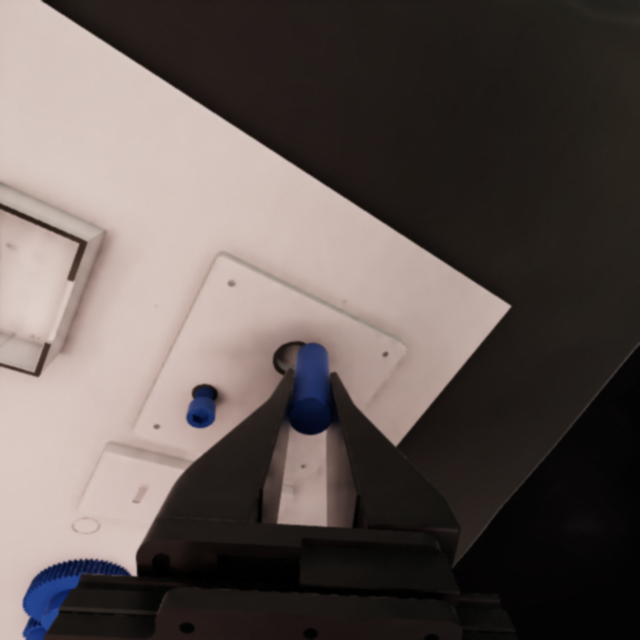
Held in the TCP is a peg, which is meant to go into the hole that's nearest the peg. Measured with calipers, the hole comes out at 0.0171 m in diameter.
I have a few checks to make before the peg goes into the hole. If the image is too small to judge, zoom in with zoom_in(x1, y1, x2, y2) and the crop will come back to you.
zoom_in(240, 310, 400, 470)
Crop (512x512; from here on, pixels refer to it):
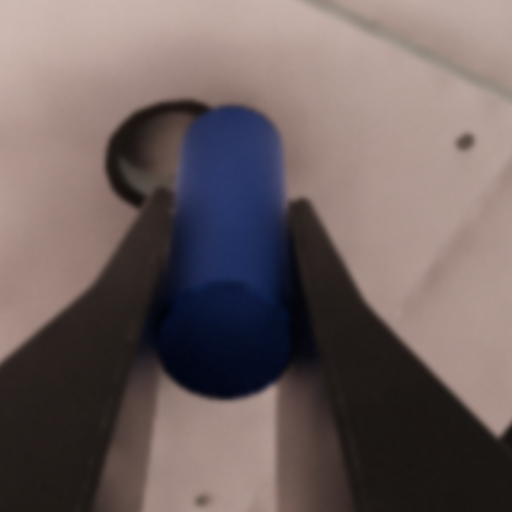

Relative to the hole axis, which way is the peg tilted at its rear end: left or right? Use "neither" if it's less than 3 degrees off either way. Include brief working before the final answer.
Leading end at (232, 151)
50 mm back along its center line: (225, 346)
If it were straight, that would be at (305, 380)
The difference has a component of 68.5 px left
At about 8.7 px/mm, that's 68.5 / 8.7 = 7.9 mm
Its rear end leans asin(7.9 / 50) = 9° that way, so its leading end points right
So: left

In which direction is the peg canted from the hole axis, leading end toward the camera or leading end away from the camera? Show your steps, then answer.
If it were straight, the peg would be seen about 34° from end-on
It's seen about 26° from end-on
Its rear end leans 34 - 26 = 8° toward the camera, so its leading end points away from the camera
So: away

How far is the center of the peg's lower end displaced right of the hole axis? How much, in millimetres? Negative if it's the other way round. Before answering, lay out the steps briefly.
Leading end at (232, 151), hole at (172, 158)
Gap along the axis ≈ 7.1 mm
Pushed straight in, it lands at (224, 127)
Its miss has a component of 58.4 px right
Scale that way ≈ 6.18 px/mm
Offset = 58.4 / 6.18 = 9.4 mm
So: 9.4

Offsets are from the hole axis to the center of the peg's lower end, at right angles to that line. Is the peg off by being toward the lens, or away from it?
Toward the lens, 3.0 mm.

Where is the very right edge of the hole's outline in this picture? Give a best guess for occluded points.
(223, 143)

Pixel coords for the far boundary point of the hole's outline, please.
(184, 200)

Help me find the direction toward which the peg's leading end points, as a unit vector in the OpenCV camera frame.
[-0.01, -0.34, 0.94]

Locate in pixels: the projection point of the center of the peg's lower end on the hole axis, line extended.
(178, 182)
